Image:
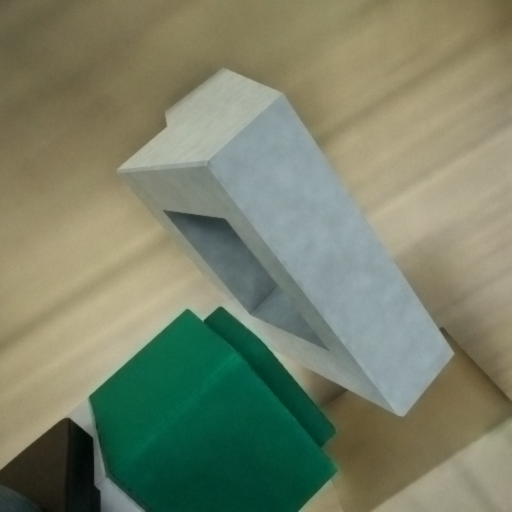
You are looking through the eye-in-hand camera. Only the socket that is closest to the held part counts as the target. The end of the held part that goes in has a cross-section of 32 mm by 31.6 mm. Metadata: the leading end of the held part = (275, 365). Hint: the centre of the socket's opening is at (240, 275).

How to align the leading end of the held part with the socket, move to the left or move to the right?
left
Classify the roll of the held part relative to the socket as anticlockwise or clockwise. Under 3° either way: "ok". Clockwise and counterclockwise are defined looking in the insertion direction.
ok
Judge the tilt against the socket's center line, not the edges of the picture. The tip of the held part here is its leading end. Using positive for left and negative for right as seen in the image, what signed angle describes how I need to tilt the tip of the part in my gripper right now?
4°
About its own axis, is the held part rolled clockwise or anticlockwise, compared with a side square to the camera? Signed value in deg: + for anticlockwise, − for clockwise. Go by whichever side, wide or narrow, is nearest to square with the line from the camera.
-30
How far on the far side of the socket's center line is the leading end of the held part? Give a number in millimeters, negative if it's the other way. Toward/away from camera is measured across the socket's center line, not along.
-5
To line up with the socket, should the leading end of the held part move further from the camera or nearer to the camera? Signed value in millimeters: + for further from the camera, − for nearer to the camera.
5
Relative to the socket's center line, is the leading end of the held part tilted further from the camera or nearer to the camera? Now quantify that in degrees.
6° nearer
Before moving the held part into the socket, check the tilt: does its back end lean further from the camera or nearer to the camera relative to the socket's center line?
further
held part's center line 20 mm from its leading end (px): (200, 435)
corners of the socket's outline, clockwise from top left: (162, 210), (224, 217), (330, 351), (250, 315)
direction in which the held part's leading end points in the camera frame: [0.74, -0.65, 0.16]
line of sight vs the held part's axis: 86°
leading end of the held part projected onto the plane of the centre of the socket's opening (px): (306, 332)
